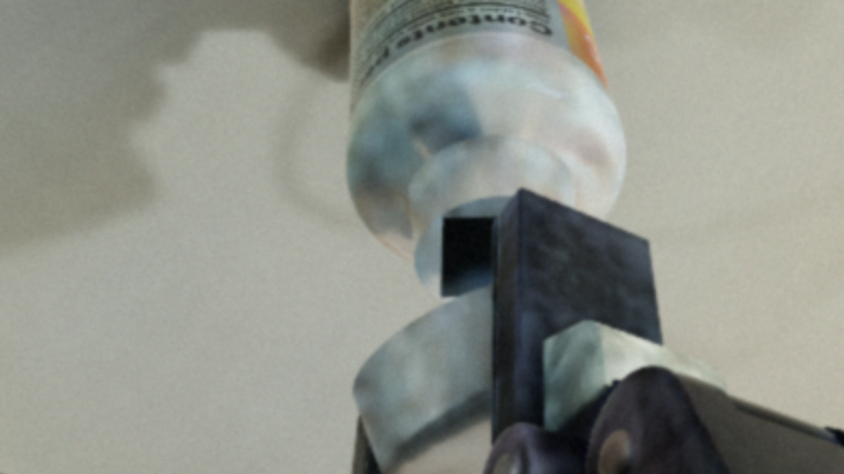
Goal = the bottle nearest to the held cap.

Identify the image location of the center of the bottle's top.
(499, 258)

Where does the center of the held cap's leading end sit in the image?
(481, 348)

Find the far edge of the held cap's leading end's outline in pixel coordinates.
(480, 397)

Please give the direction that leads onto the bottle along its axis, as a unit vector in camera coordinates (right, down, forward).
[-0.11, -0.72, 0.69]

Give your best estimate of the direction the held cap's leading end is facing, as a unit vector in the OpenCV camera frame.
[-0.40, -0.81, 0.44]

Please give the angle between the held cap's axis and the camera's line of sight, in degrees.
68.2°

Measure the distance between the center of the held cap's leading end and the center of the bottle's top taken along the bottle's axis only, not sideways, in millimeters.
33 mm

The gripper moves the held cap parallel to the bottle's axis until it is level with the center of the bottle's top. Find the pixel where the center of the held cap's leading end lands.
(465, 197)

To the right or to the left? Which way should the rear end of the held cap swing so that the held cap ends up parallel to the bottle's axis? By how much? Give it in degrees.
Left, 16.4°

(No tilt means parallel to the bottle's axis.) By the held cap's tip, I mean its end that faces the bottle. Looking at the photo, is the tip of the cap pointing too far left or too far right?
It's pointing too far left.

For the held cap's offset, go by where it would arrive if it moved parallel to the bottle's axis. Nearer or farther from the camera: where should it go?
farther

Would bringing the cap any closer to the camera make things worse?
Yes

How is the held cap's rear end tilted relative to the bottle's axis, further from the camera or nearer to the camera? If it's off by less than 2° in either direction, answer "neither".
Further

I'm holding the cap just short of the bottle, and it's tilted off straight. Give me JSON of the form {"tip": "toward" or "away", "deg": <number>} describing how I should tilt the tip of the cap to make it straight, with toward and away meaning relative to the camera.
{"tip": "away", "deg": 15.6}
